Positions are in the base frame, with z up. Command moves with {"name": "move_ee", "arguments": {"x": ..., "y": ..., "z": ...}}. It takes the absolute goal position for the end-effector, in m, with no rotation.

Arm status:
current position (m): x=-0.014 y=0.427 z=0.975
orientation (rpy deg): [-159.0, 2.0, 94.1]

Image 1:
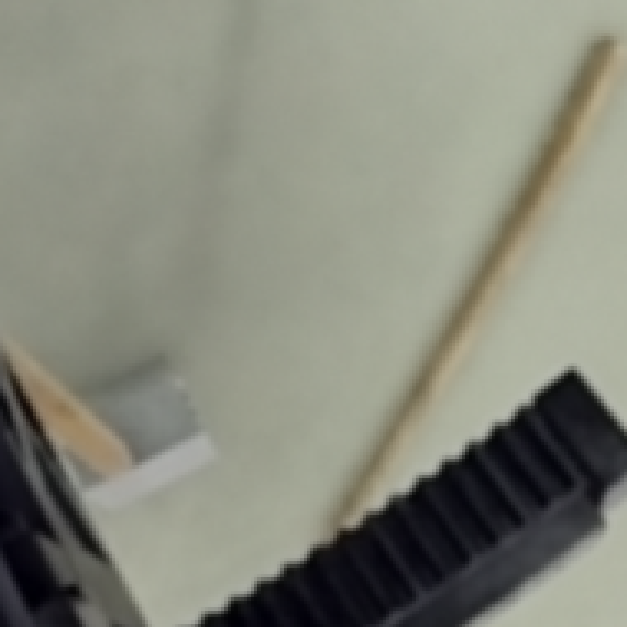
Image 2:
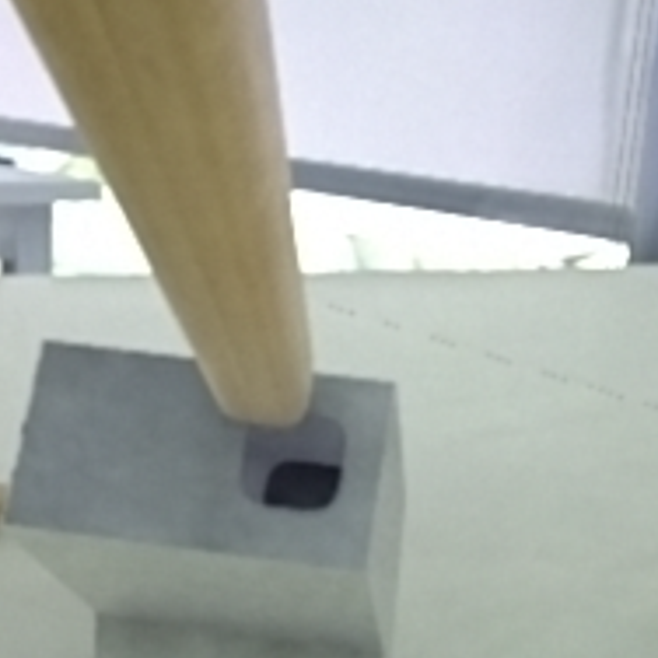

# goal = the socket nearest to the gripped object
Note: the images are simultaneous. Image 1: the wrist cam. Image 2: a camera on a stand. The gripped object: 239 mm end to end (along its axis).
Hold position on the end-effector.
{"name": "move_ee", "arguments": {"x": -0.014, "y": 0.427, "z": 0.975}}
